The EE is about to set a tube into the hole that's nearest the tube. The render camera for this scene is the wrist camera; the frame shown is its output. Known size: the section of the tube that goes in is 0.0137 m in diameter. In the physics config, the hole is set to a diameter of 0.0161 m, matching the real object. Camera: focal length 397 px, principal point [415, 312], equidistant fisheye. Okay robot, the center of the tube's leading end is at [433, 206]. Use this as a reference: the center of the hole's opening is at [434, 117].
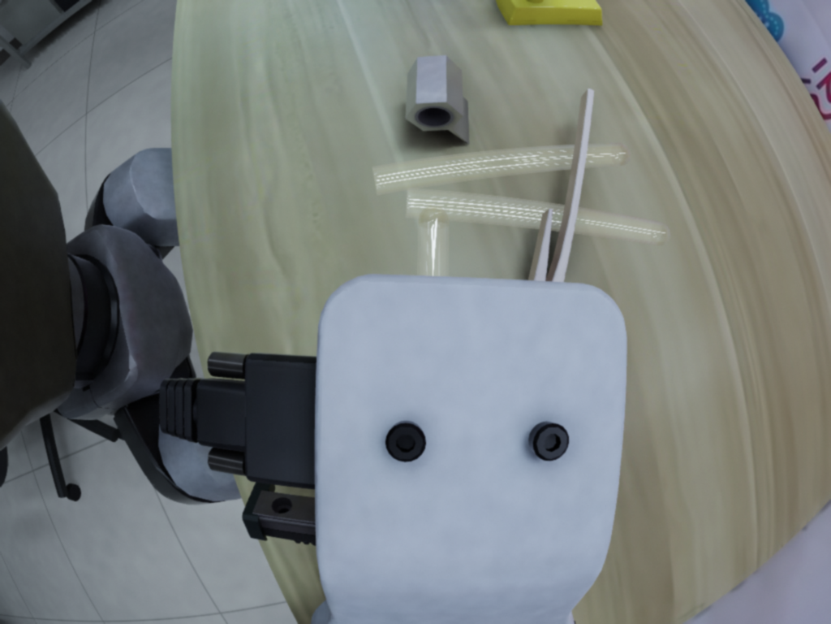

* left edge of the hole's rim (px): [417, 117]
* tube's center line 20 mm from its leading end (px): [433, 249]
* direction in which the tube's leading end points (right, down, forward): [0.02, -1.00, 0.05]
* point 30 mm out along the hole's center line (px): [433, 169]
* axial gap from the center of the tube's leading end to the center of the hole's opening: 48.3 mm
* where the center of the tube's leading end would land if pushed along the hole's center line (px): [434, 119]
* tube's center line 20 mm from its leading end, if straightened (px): [433, 248]

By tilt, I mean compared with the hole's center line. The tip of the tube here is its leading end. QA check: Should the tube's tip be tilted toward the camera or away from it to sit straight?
The tip should be tilted 4° away from the camera.

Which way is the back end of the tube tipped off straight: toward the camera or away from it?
The back end is tipped away from the camera.

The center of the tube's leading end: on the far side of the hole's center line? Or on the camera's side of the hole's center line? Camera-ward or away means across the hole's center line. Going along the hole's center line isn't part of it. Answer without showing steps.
far side

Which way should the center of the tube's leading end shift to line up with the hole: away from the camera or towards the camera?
towards
